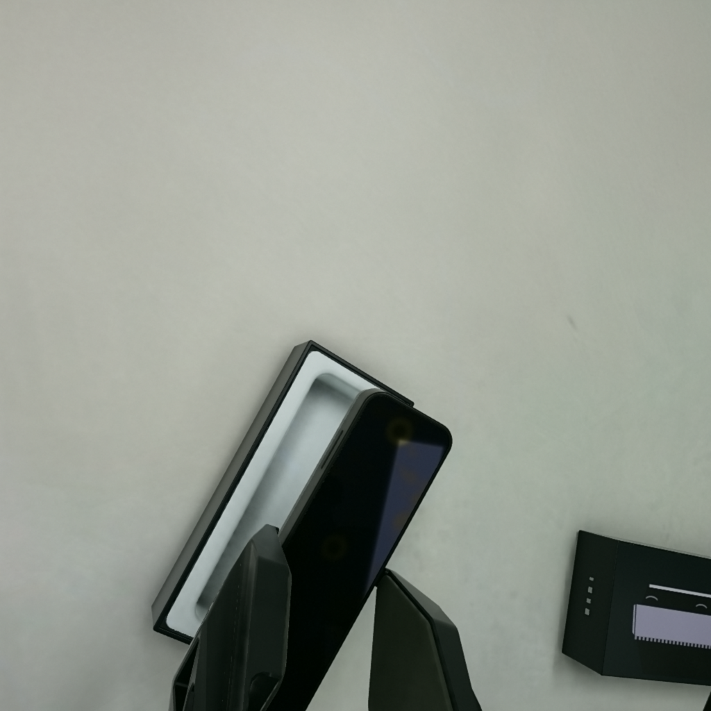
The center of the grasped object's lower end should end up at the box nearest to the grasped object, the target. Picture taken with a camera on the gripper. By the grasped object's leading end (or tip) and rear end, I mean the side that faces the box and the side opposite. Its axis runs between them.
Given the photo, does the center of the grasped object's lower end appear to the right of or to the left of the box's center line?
Left
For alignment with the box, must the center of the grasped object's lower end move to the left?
No
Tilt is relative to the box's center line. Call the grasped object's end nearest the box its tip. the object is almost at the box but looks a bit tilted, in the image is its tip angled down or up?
its tip is angled up.
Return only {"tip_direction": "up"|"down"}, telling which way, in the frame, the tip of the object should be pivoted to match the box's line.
{"tip_direction": "down"}
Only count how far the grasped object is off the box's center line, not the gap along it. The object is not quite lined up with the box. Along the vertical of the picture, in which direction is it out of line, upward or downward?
Downward
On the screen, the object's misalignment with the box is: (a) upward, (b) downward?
(b) downward
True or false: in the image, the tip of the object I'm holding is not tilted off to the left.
True
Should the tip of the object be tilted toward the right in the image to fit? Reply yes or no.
no
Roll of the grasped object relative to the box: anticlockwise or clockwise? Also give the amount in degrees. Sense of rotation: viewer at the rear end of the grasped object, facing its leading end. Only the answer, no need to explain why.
Anticlockwise, 1°
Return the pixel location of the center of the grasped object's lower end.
(323, 537)
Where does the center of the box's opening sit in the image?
(297, 504)
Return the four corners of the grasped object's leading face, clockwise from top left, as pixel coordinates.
(361, 383), (434, 424), (285, 691), (205, 657)
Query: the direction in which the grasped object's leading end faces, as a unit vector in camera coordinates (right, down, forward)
[-0.21, -0.06, 0.98]
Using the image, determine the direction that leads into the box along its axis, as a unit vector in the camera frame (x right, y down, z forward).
[-0.37, 0.09, 0.93]
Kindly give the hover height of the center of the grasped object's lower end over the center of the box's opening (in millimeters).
33.9 mm
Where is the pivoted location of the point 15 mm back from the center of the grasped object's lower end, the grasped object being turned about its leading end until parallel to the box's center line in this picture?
(341, 550)
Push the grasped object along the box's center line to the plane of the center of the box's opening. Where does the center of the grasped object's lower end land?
(291, 516)
